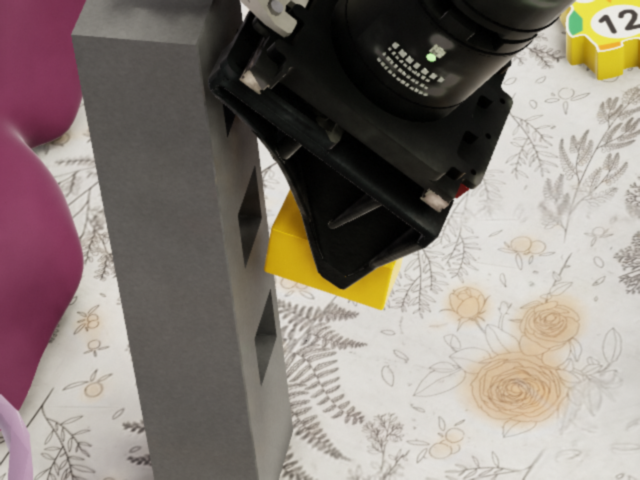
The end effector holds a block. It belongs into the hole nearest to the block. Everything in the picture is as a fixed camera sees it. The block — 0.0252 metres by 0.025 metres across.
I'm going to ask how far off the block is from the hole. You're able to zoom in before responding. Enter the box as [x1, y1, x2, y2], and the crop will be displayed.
[150, 90, 430, 370]
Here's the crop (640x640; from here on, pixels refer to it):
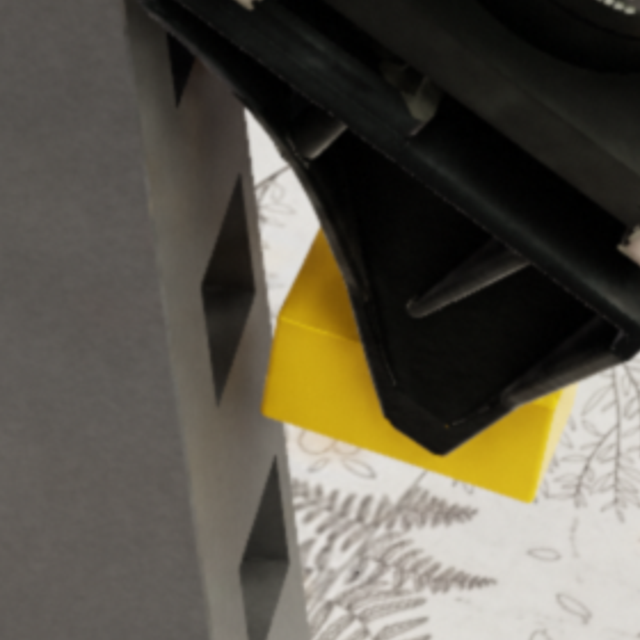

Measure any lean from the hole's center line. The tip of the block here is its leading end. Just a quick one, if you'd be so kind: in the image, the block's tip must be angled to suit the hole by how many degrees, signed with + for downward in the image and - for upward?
+13°

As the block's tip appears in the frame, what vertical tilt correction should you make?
Tip tilted down

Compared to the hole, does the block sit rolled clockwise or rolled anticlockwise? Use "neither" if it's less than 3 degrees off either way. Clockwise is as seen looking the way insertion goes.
neither

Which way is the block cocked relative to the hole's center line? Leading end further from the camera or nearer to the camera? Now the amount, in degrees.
nearer, 5 degrees

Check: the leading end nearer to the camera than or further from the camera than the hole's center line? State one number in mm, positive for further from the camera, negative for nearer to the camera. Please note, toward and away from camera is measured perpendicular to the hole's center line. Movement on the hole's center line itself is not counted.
7

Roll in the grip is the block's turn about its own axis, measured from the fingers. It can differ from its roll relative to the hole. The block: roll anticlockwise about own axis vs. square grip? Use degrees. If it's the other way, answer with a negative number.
-1

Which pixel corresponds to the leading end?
[290, 317]

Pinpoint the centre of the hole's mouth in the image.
[228, 289]

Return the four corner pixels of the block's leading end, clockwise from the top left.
[322, 219], [303, 318], [258, 415], [275, 315]

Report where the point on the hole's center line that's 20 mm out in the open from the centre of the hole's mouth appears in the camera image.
[342, 301]

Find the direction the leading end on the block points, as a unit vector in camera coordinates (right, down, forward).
[-0.94, -0.31, 0.12]

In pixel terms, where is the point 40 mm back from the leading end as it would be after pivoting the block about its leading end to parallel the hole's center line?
[518, 339]

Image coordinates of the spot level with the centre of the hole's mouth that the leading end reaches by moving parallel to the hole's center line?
[235, 311]
